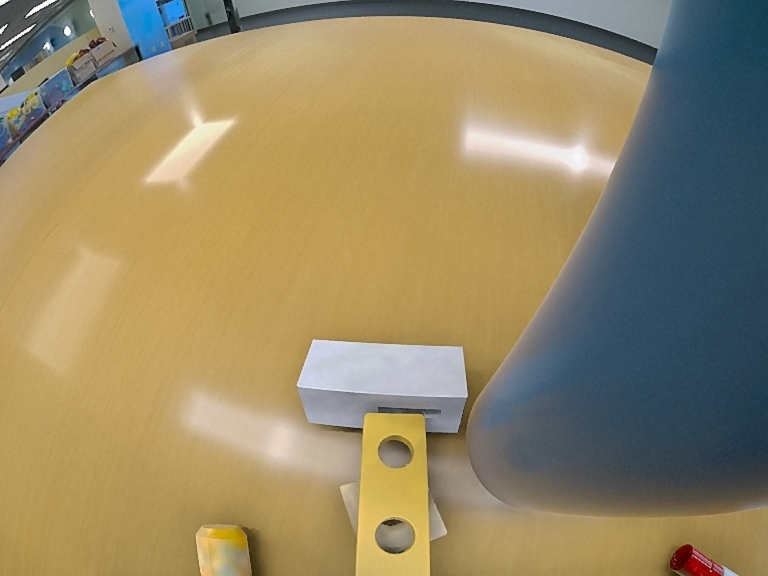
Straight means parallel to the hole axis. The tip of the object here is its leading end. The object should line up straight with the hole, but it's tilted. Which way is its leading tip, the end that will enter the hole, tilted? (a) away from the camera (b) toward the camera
b
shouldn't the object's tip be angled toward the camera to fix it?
no
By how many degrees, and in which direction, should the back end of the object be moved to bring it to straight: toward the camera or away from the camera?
9°, toward the camera
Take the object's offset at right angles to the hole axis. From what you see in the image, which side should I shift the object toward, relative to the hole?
The right
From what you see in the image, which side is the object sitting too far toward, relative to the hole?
The left
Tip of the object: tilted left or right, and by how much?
Left by 4°
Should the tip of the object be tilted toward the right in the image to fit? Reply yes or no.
yes
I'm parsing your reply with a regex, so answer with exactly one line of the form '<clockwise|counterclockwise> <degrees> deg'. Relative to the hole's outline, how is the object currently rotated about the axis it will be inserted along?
clockwise 7 deg
